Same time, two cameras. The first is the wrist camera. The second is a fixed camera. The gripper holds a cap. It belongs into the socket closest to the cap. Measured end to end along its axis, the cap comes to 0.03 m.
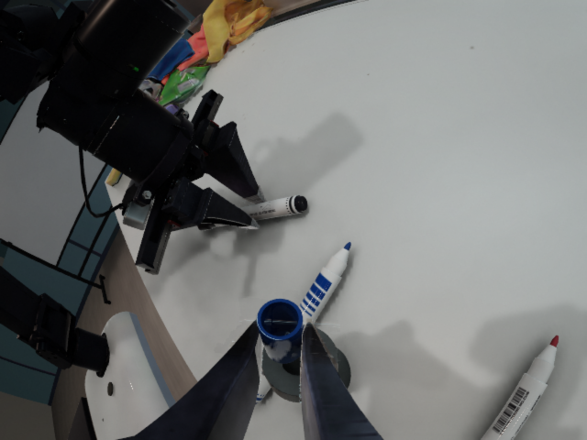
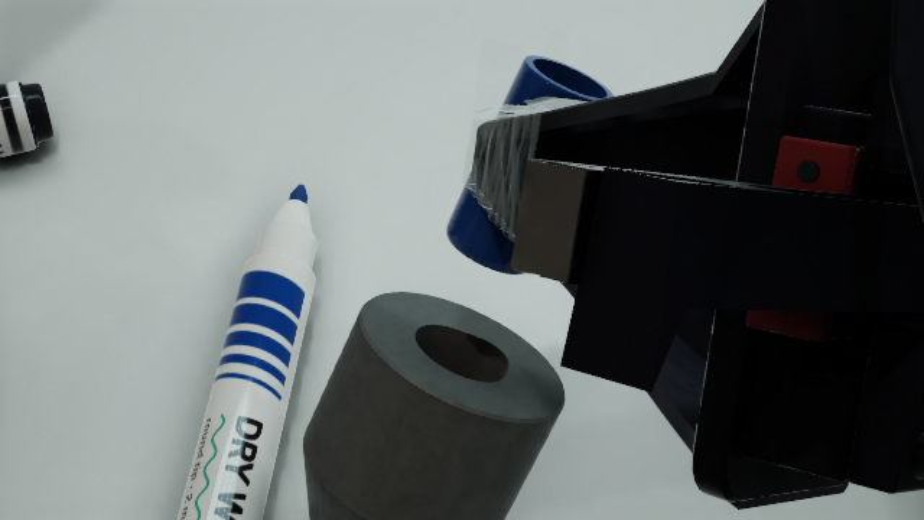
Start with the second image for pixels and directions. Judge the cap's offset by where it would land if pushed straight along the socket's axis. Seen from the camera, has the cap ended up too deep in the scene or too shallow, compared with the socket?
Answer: Too shallow

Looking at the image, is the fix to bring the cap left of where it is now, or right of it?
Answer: The fix is to bring it right.

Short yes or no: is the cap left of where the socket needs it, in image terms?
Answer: Yes
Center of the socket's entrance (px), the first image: (299, 359)
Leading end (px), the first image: (286, 347)
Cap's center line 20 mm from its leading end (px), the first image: (283, 330)
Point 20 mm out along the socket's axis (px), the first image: (299, 346)
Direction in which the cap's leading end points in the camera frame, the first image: [0.02, 0.68, 0.74]
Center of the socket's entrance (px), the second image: (464, 352)
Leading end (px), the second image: (491, 251)
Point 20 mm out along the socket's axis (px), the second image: (515, 249)
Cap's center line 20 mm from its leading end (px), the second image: (544, 139)
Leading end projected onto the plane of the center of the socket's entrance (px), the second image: (441, 354)
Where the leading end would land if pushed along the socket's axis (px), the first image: (287, 359)

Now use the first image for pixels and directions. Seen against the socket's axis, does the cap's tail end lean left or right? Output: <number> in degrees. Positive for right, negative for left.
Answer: 0

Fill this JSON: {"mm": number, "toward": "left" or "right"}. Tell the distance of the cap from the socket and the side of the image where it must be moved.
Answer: {"mm": 5.7, "toward": "right"}

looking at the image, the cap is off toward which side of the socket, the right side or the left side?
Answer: the left side
